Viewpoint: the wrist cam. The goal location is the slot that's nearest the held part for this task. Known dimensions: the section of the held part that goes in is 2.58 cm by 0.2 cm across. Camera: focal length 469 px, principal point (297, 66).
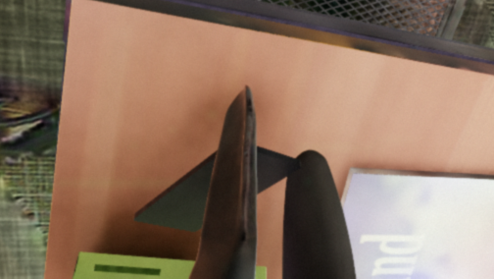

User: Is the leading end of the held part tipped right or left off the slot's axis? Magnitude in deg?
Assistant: left, 17 deg
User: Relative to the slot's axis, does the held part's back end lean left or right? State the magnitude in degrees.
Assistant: right, 17 deg
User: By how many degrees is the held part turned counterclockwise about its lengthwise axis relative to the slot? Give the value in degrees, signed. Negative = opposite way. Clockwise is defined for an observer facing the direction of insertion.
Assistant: 2
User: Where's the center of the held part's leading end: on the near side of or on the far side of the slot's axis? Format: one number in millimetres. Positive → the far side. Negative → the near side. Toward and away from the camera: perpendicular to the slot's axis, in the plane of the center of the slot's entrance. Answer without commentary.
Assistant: 8.0
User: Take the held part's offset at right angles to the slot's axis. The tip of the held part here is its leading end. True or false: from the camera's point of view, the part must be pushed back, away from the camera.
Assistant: False
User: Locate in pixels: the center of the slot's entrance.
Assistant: (127, 270)
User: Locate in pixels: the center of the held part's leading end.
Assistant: (164, 224)
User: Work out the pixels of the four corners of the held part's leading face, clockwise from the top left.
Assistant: (132, 215), (195, 227), (194, 232), (132, 220)
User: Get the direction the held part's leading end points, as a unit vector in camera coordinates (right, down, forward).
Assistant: [-0.63, 0.51, 0.59]
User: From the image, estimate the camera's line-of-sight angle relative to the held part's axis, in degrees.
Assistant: 31 deg
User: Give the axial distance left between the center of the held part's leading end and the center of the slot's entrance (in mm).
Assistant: 36.2 mm
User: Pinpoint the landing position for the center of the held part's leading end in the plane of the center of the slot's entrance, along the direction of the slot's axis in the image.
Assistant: (150, 256)
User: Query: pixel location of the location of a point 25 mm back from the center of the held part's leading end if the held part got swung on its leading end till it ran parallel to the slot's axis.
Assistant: (177, 195)
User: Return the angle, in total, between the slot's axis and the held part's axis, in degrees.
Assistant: 17 deg
